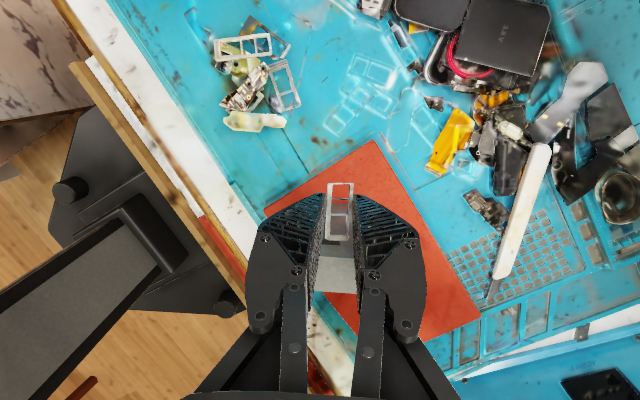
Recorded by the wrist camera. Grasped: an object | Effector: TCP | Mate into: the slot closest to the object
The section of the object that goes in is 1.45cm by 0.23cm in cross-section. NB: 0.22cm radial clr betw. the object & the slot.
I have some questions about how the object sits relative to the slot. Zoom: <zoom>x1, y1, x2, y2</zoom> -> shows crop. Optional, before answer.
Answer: <zoom>300, 160, 400, 260</zoom>
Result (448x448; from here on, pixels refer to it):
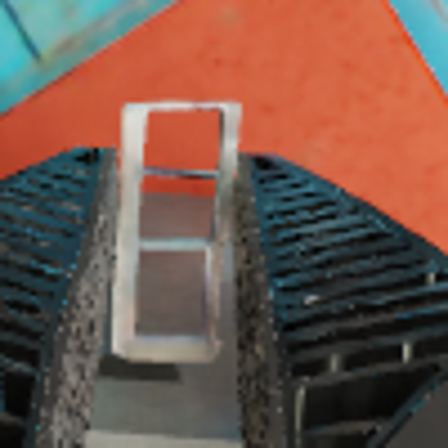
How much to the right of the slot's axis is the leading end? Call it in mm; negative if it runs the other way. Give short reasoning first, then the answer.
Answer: Leading end at (163, 358), slot at (111, 367)
Gap along the axis ≈ 2.3 mm
Pushed straight in, it lands at (162, 373)
Its miss has a component of 50.9 px right
Scale that way ≈ 7.52 px/mm
Offset = 50.9 / 7.52 = 6.8 mm
So: 6.8
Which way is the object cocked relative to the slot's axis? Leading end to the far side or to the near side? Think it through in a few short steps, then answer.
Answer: Leading end at (163, 358)
30 mm back along its center line: (178, 150)
If it were straight, that would be at (183, 144)
The difference has a component of 5.0 px to the near side
At about 2.65 px/mm, that's 5.0 / 2.65 = 1.9 mm
Its back end leans asin(1.9 / 30) = 4° that way, so its leading end points to the far side
So: far side
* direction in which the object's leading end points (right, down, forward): [-0.04, 0.91, 0.41]
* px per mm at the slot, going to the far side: 3.4
